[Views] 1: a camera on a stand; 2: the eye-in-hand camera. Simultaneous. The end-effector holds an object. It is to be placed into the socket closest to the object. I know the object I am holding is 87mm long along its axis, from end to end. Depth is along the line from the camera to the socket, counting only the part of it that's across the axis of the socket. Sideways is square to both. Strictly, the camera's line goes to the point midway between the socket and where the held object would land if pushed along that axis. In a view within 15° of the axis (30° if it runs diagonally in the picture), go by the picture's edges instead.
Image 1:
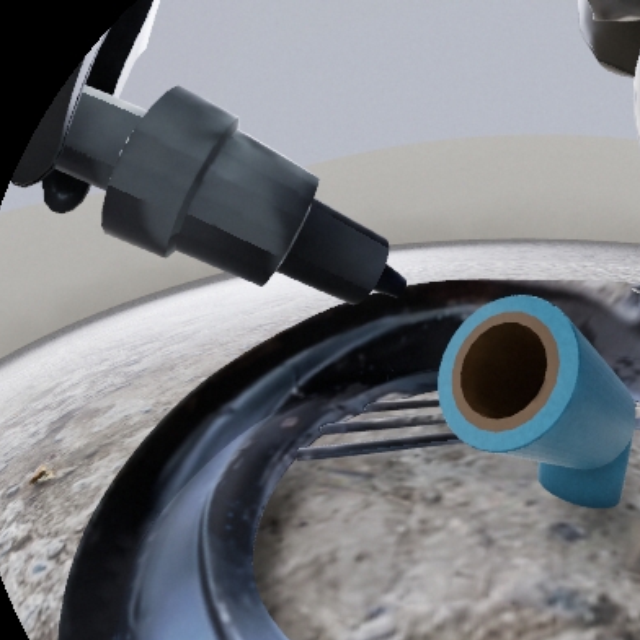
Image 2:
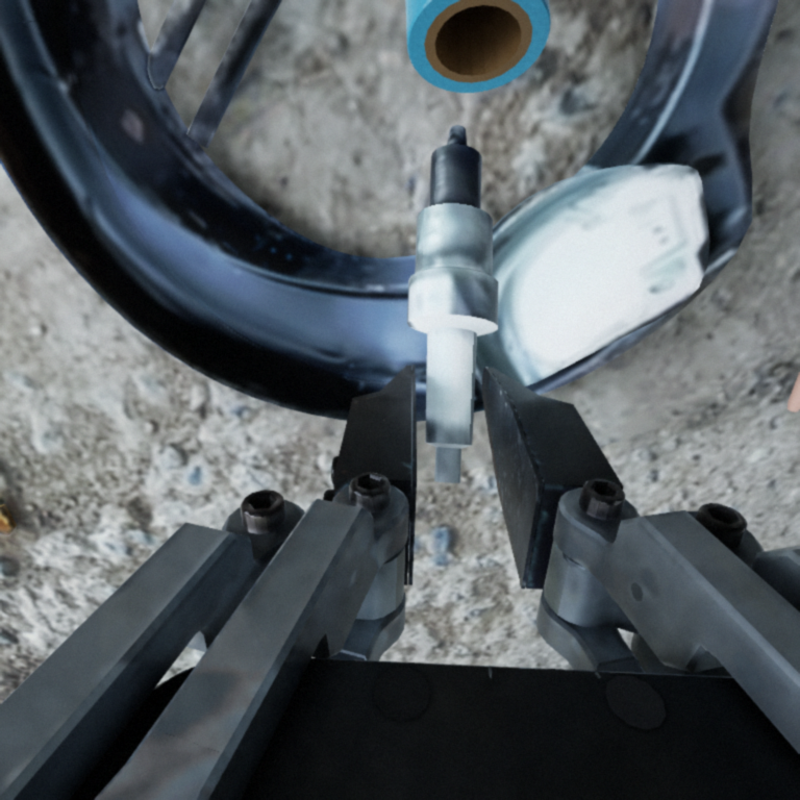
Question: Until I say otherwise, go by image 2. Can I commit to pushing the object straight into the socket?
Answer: No. Tilt the object's rear end 4° to the right, pivoting on its leading end. Shift the object 6 mm to the right and 6 mm further from the camera. Then push it straight in.

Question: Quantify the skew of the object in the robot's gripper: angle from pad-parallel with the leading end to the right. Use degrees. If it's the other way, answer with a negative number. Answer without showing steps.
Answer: 0
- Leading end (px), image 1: (399, 287)
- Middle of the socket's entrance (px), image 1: (500, 368)
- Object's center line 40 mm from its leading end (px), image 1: (195, 182)
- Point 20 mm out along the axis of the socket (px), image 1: (444, 336)
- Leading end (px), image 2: (457, 129)
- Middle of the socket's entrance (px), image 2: (477, 43)
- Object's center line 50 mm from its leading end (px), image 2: (452, 327)
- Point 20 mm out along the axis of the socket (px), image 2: (481, 112)
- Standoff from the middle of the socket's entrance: 28 mm
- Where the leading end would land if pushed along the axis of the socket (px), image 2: (452, 26)
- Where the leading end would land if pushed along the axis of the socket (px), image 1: (485, 341)
